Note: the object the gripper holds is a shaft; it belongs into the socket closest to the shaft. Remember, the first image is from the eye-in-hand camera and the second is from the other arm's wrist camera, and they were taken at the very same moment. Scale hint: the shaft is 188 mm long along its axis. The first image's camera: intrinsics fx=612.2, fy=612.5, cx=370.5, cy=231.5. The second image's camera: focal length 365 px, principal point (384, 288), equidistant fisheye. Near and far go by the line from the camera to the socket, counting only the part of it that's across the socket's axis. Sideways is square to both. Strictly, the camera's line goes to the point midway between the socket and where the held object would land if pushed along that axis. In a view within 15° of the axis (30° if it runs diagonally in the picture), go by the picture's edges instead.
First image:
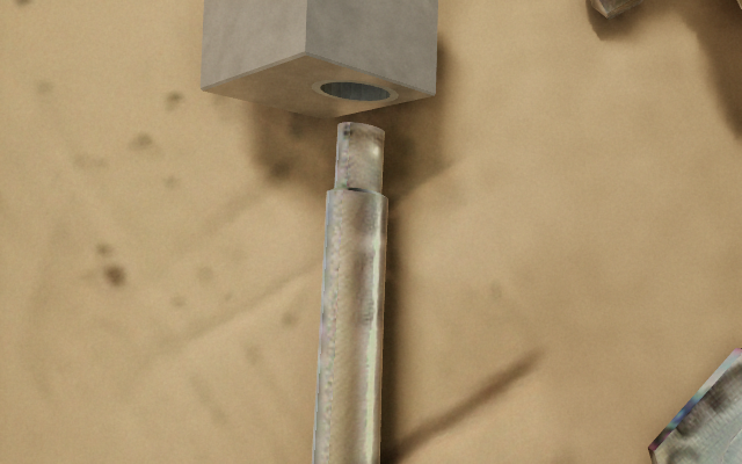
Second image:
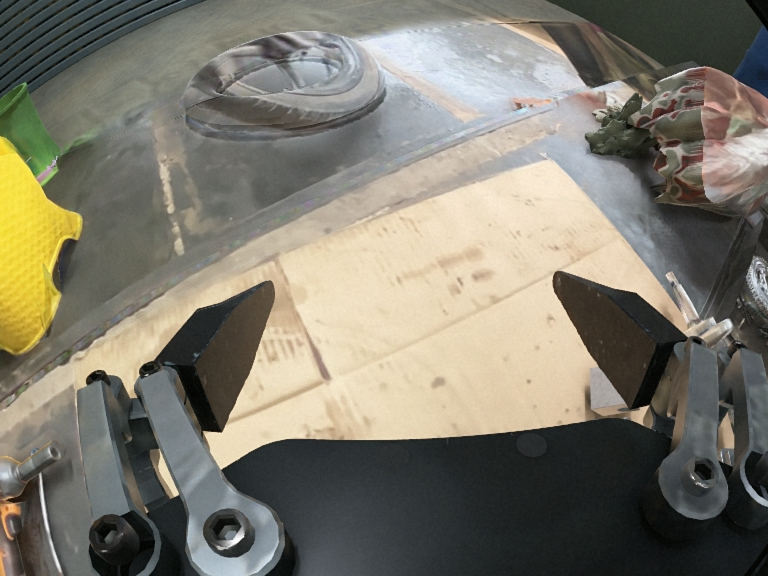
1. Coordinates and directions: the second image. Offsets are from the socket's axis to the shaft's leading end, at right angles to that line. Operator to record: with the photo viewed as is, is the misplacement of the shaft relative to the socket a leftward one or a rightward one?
Rightward
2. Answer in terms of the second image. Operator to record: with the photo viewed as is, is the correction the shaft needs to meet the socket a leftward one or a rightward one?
Leftward
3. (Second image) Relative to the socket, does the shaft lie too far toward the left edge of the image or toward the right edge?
It lies too far toward the right edge.
